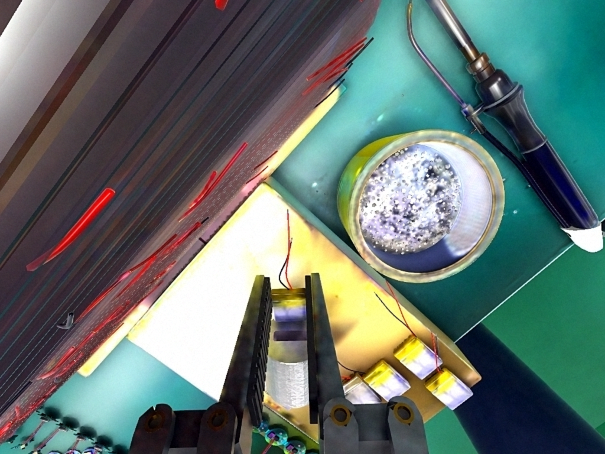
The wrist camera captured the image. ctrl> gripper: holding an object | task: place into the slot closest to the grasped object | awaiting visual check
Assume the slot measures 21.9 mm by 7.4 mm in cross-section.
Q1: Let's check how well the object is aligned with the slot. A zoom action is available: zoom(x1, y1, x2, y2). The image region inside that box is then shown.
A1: zoom(200, 210, 400, 410)
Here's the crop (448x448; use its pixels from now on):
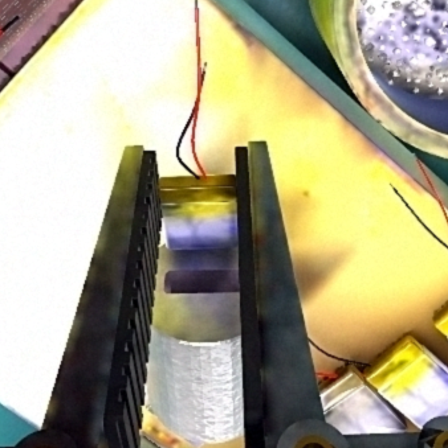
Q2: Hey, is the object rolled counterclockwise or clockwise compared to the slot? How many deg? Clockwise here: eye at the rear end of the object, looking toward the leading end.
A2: counterclockwise, 1 degree
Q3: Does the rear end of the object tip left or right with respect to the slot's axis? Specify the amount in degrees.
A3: left, 1 degree
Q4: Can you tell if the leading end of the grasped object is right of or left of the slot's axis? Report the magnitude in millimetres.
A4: left, 0.4 mm
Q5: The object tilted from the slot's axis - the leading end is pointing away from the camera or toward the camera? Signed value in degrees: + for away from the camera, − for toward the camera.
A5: 17
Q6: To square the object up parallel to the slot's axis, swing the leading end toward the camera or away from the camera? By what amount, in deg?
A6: toward, 17 degrees
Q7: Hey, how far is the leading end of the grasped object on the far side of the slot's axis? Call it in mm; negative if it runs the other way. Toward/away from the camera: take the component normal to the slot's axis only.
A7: 12.4
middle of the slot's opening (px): [207, 281]
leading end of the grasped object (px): [203, 241]
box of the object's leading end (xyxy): [166, 230, 240, 251]
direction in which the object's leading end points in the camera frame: [0.02, 0.72, 0.69]
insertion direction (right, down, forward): [0.02, 0.89, 0.45]
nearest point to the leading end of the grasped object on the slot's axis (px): [206, 276]
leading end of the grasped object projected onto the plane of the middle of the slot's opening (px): [203, 245]
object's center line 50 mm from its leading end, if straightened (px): [194, 82]
